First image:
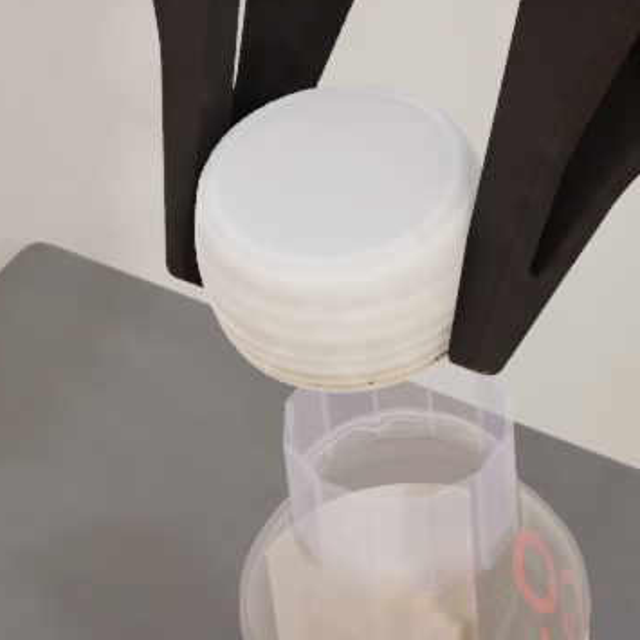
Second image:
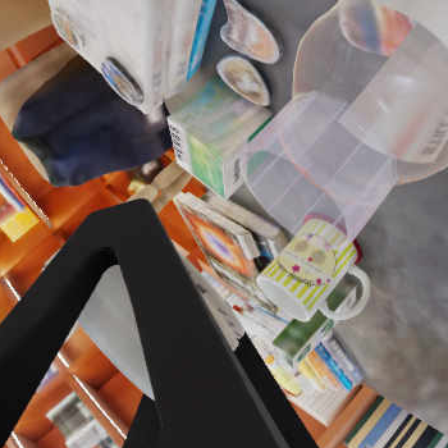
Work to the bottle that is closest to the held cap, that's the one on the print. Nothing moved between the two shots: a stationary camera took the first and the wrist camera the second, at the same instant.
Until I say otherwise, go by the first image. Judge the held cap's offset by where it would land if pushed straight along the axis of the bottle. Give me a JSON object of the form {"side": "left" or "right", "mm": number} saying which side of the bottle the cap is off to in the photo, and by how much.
{"side": "left", "mm": 5}
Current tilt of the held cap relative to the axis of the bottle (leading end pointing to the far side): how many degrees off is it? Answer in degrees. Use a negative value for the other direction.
2
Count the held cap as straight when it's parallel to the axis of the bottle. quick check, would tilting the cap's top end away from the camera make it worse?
no
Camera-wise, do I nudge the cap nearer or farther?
farther
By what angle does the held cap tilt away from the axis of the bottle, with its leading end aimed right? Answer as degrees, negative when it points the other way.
2
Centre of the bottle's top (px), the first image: (397,419)
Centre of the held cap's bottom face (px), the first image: (353,295)
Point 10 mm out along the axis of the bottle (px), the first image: (393,373)
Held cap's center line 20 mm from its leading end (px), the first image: (338,196)
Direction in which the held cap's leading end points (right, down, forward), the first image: [0.18, 0.65, 0.74]
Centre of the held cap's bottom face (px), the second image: (187,276)
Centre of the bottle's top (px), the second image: (292,201)
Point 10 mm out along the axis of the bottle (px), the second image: (267,229)
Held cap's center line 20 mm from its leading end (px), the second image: (122,332)
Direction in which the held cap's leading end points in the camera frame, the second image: [0.74, -0.59, 0.32]
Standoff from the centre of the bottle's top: 31 mm
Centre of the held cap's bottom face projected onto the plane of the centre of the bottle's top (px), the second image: (272,187)
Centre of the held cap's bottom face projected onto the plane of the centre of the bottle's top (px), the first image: (367,442)
